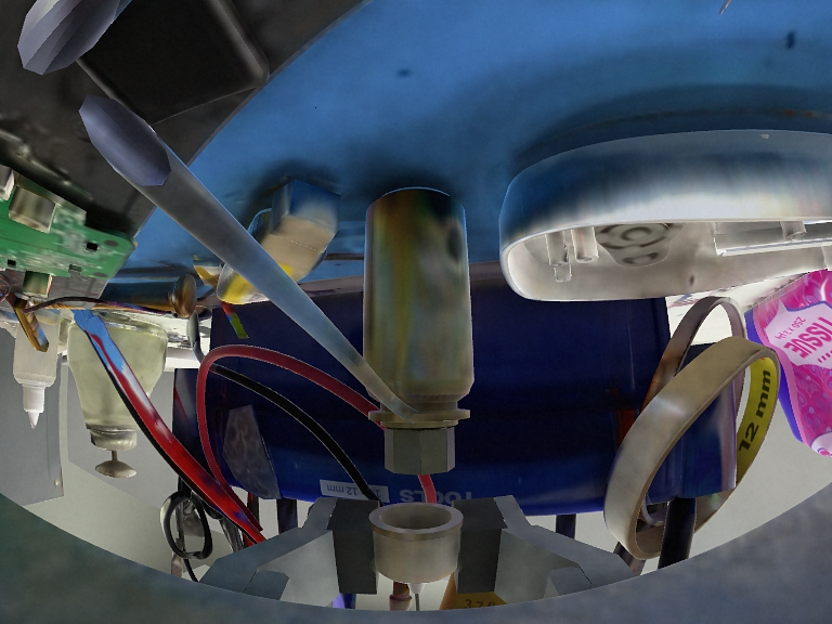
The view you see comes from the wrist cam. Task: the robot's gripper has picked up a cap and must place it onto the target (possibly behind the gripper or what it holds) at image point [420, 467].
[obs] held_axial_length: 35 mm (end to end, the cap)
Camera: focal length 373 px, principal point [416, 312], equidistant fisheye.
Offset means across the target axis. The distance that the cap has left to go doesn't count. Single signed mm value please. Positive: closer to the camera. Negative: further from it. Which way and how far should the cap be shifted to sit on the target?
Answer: 3.0

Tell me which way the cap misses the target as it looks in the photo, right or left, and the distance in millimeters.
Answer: Left, 1.0 millimeters

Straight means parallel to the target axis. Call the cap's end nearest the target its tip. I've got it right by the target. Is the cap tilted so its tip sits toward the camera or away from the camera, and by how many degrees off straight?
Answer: Tip toward the camera, 2°

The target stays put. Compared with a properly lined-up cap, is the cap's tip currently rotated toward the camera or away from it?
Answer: The tip is rotated 2° toward the camera.

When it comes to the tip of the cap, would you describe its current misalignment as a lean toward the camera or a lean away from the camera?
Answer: Toward
